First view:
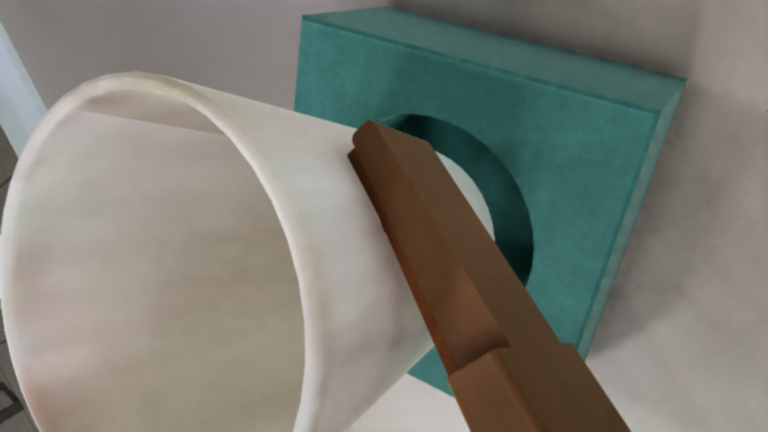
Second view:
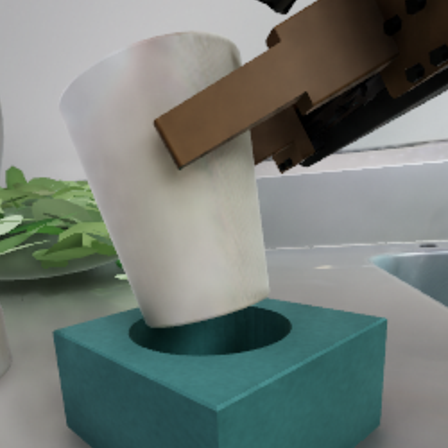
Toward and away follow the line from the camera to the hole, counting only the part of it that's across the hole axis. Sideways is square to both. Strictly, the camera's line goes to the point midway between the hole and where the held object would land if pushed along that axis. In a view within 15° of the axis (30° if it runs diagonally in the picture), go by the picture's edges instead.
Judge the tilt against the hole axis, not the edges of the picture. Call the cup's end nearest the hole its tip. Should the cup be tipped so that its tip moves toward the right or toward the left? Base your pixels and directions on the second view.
Its tip should move toward the left.
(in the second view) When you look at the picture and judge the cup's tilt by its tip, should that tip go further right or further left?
The tip should go further left.
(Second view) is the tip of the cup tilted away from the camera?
no
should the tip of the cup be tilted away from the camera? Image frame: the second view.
yes
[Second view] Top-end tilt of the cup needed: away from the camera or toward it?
The top end needs tilting 7° toward the camera.
